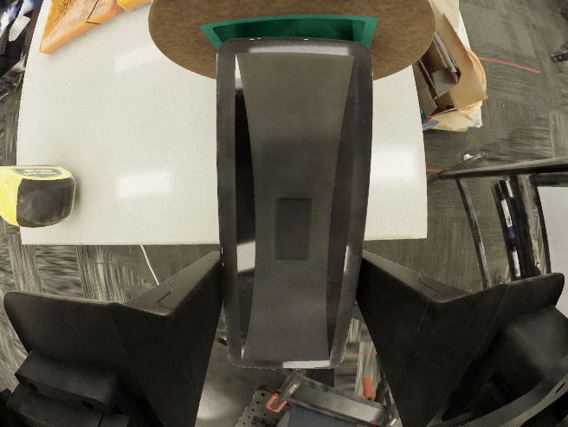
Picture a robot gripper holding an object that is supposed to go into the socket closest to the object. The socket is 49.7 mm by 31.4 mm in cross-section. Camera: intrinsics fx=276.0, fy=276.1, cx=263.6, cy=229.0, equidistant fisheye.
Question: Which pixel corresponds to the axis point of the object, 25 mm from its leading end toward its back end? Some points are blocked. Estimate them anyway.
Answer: (294, 117)

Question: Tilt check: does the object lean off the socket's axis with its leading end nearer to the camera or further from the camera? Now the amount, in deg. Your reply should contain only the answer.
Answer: 9.5° nearer

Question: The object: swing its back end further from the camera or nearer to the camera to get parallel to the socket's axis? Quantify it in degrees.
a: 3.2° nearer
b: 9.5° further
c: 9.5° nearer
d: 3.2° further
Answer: c

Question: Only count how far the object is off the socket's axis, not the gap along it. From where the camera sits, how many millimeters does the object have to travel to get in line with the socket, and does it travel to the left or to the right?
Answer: 0.9 mm, to the left

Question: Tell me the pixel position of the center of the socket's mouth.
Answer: (292, 42)

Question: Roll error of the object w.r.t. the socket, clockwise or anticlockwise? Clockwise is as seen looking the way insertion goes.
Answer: Clockwise

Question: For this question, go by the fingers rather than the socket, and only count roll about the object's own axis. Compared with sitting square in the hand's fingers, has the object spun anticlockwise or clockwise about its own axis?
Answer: Anticlockwise

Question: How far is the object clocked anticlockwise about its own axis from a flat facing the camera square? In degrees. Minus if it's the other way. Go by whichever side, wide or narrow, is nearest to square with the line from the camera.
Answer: -2.9

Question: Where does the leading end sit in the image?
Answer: (294, 50)

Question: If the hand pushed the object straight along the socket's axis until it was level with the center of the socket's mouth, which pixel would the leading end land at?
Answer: (294, 42)

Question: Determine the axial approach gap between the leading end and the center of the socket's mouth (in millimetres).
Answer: 3.8

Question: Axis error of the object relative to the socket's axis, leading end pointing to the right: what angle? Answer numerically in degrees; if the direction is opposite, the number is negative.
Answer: 0.1

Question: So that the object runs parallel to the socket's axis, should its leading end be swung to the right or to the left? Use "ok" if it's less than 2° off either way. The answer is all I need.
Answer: ok

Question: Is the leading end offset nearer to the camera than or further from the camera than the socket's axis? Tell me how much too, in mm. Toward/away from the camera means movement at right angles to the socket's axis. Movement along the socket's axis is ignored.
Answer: 0.4 mm nearer

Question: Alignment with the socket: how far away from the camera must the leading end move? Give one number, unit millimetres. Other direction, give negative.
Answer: 0.4

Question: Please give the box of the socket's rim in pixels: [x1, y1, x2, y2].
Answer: [210, 20, 368, 64]
